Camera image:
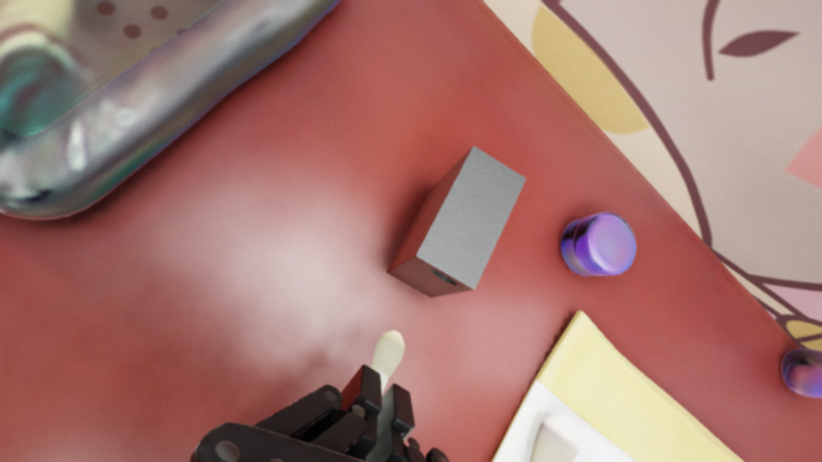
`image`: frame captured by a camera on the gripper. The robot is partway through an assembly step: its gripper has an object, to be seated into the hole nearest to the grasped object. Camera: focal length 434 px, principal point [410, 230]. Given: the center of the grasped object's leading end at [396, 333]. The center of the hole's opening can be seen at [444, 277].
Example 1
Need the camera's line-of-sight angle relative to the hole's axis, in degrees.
76.2

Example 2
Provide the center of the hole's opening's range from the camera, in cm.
17.2 cm

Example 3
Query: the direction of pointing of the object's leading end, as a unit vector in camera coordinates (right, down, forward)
[0.33, -0.71, 0.62]

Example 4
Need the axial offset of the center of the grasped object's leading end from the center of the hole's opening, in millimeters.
27.0

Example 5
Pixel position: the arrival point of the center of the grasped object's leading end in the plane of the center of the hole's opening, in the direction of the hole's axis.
[427, 272]

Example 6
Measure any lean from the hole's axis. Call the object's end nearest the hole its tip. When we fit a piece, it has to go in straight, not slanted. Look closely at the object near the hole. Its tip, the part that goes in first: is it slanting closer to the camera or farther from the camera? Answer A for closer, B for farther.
B

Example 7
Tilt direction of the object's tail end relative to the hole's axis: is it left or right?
right

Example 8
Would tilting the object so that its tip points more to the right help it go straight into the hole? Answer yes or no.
yes

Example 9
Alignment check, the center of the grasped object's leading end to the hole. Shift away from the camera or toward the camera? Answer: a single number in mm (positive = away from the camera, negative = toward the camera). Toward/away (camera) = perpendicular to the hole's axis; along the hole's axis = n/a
-4.4

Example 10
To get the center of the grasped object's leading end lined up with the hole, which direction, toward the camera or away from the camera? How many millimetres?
4.4 mm toward
